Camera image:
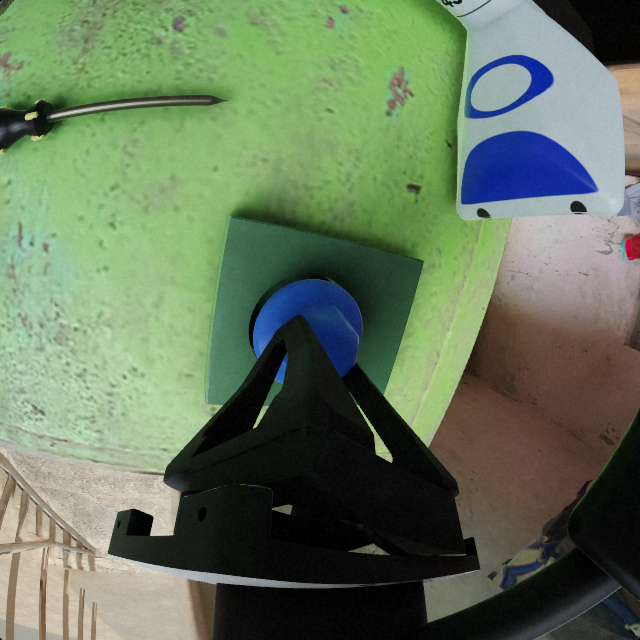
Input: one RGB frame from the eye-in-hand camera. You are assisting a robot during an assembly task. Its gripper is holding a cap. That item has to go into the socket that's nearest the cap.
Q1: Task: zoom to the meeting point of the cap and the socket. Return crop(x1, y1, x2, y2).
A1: crop(180, 230, 370, 420)
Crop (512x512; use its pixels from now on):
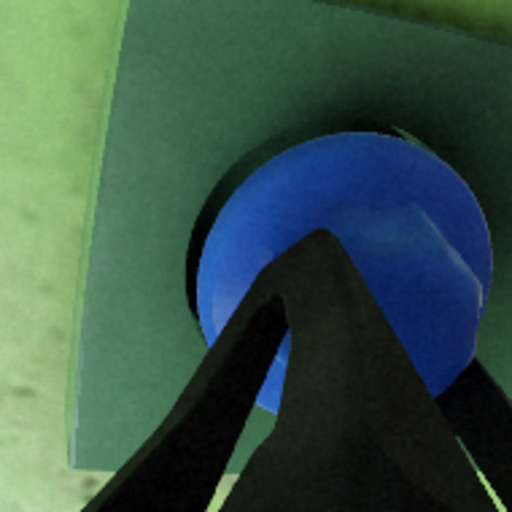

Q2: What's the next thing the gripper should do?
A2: Shift the cap 1.7 mm right and 1.9 mm down in the image. Then guide it straight in.
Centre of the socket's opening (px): (335, 266)
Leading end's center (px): (348, 282)
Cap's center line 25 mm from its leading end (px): (399, 338)
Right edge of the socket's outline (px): (470, 247)
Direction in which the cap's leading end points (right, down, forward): [-0.35, -0.31, 0.88]
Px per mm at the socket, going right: 4.8
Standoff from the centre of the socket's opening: 12.8 mm
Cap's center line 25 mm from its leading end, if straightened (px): (401, 340)
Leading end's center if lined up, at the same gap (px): (357, 291)
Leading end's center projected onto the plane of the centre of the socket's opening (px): (327, 259)
